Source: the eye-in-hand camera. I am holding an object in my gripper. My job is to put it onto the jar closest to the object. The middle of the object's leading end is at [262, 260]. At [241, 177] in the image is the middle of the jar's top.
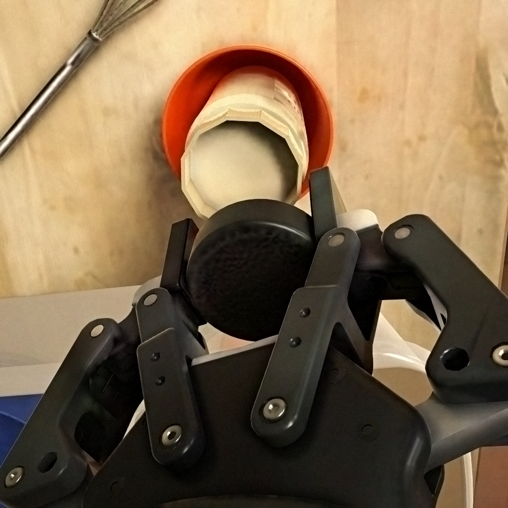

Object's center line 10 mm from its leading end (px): [260, 277]
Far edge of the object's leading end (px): [252, 314]
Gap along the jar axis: 12.5 mm
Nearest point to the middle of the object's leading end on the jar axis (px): [238, 190]
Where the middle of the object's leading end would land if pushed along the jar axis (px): [263, 245]
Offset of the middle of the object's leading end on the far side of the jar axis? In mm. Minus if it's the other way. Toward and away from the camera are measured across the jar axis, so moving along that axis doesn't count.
24.2
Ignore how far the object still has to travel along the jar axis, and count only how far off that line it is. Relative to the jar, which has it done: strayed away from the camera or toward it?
away
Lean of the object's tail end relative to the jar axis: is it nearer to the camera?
No
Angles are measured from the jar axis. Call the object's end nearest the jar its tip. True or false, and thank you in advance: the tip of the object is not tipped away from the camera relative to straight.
True
